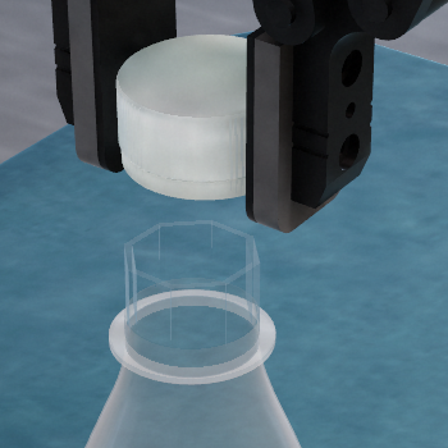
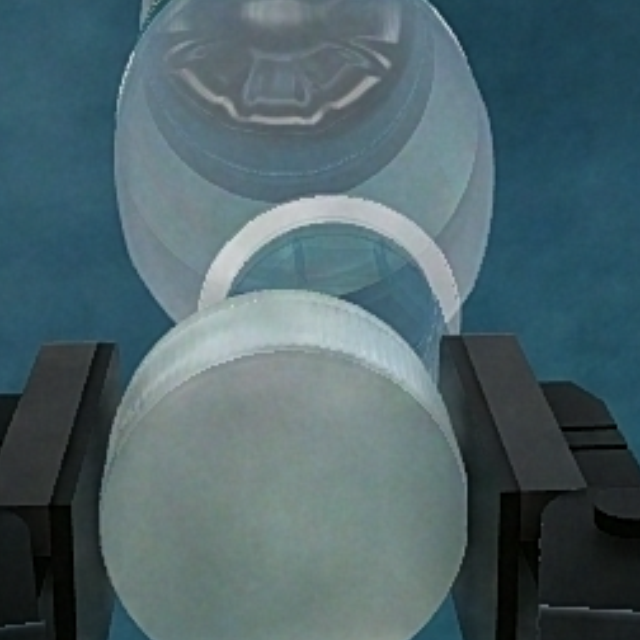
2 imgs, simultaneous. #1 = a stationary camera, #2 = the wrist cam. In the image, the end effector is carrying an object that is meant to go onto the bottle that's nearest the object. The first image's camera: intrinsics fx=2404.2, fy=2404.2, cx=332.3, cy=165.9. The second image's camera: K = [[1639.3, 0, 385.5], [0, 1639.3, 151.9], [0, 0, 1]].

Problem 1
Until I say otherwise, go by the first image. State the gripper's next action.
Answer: Move the object 3 mm to the left and 7 mm further from the camera. Then push it straight on.
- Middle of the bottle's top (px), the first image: (191, 253)
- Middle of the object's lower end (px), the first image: (208, 156)
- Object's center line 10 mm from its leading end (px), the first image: (207, 106)
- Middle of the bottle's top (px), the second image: (338, 380)
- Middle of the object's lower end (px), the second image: (280, 445)
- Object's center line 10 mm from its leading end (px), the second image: (283, 491)
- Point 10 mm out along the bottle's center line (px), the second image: (344, 418)
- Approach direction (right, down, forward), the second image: [-0.09, -0.26, 0.96]
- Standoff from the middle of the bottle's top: 24 mm
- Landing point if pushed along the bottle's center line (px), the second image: (275, 347)
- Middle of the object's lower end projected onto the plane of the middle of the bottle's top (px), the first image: (209, 273)

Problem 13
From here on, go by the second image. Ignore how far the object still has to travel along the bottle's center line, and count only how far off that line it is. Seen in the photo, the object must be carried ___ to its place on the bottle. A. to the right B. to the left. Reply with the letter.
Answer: A
